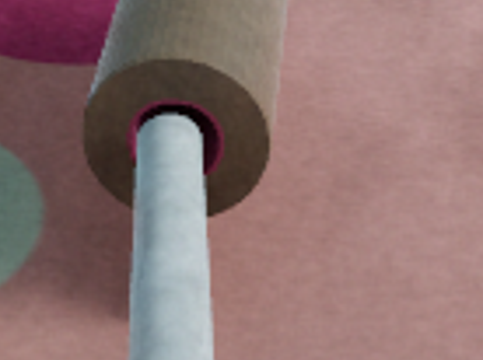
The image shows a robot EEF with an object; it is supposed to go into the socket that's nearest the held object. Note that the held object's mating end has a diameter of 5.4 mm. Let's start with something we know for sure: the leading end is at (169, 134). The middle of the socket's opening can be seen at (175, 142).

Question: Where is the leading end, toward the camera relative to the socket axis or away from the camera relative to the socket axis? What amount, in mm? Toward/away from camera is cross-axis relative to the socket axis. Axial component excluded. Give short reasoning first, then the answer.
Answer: Leading end at (169, 134), socket at (175, 142)
Gap along the axis ≈ 2.3 mm
Pushed straight in, it lands at (172, 118)
Its miss has a component of 22.9 px toward the camera
Scale that way ≈ 11.67 px/mm
Offset = 22.9 / 11.67 = 2.0 mm
So: toward, 2.0 mm
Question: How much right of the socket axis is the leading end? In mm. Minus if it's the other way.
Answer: -0.6
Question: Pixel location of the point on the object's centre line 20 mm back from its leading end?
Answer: (170, 309)
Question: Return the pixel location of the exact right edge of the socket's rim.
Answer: (219, 151)
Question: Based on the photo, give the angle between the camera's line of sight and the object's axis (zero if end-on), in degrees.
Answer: 33 degrees
